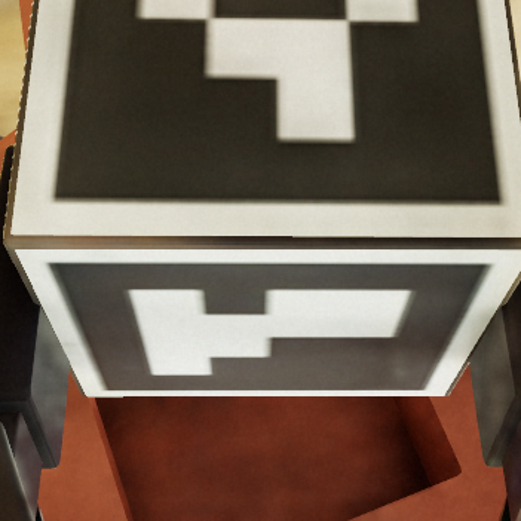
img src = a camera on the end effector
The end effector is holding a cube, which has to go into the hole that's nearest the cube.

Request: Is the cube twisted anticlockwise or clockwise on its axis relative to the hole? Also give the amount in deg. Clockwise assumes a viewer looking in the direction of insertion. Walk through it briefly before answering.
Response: Across its leading end, its midline runs from (94, 229) to (436, 231)
Matched to the hole, that would run from (101, 287) to (421, 177)
So it's rolled about 21° clockwise
Answer: clockwise, 21°
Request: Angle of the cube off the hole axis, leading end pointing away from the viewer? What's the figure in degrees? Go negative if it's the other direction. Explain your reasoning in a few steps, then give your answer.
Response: If it were straight, the cube would be seen about 23° from end-on
It's seen about 25° from end-on
Its back end leans 25 - 23 = 2° away from the viewer, so its leading end points toward the viewer
Answer: -2
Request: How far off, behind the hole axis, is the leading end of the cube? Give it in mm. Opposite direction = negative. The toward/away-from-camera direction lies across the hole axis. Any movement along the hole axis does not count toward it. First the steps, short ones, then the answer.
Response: Leading end at (266, 230), hole at (253, 380)
Gap along the axis ≈ 30.4 mm
Pushed straight in, it lands at (260, 291)
Its miss has a component of 89.0 px away from the viewer
Scale that way ≈ 5.12 px/mm
Offset = 89.0 / 5.12 = 17.4 mm
Answer: 17.4
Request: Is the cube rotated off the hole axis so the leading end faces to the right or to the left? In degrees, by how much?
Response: right, 1°
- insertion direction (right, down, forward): [-0.06, 0.41, 0.91]
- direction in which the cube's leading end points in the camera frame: [-0.04, 0.45, 0.89]
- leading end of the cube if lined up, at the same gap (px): (258, 331)
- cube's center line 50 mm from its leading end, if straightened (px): (281, 71)
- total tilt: 3°
